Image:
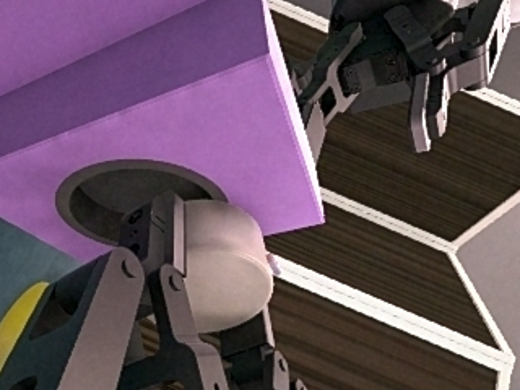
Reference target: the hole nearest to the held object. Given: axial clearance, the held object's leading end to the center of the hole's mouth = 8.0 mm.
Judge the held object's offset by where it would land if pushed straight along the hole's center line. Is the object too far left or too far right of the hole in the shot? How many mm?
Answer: Right, 23 mm
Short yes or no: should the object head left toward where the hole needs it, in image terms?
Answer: Yes
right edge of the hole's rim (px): (216, 215)
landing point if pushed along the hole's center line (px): (199, 231)
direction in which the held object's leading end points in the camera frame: [-0.08, -0.73, 0.68]
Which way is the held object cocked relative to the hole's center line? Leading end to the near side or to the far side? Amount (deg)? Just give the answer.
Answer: 17° to the far side
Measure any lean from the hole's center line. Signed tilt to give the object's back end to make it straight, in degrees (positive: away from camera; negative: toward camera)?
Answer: +17°
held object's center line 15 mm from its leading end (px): (202, 274)
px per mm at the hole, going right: 2.5
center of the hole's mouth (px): (144, 213)
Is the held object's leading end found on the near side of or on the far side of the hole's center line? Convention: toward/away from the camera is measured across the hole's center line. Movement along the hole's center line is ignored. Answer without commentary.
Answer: far side
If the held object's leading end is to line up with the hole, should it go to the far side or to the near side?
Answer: near side
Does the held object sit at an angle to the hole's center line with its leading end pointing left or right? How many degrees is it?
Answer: 2° left
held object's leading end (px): (199, 247)
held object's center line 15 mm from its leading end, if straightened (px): (200, 279)
